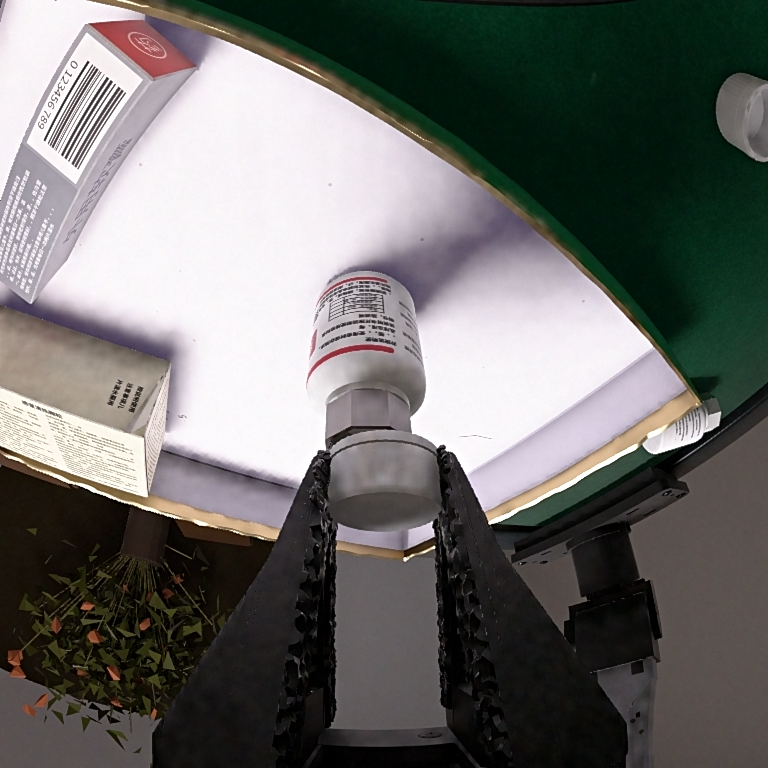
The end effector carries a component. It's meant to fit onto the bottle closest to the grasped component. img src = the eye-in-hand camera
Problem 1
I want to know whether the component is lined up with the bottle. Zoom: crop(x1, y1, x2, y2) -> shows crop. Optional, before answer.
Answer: crop(270, 350, 500, 580)
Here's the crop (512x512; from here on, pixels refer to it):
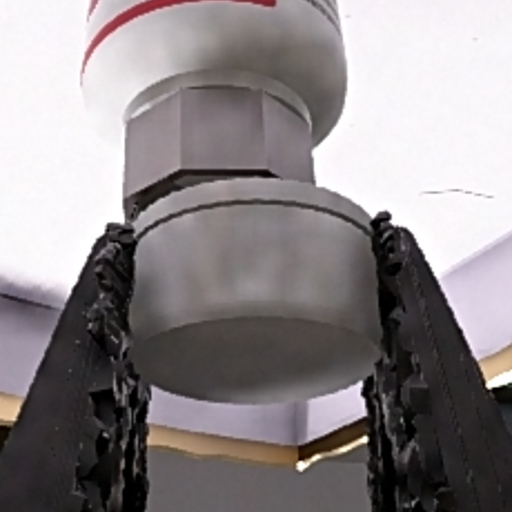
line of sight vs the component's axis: 61°
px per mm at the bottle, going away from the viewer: 4.2
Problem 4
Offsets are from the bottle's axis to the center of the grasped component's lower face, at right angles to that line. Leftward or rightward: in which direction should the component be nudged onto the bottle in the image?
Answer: Leftward
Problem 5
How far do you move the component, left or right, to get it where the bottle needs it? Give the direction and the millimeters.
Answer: 4.1 mm left
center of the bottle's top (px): x=218, y=221
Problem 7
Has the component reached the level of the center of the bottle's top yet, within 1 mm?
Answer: no
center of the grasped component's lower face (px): x=253, y=245
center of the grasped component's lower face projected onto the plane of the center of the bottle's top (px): x=252, y=219
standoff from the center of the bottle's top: 3.5 mm
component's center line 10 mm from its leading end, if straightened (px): x=258, y=322
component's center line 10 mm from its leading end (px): x=255, y=322
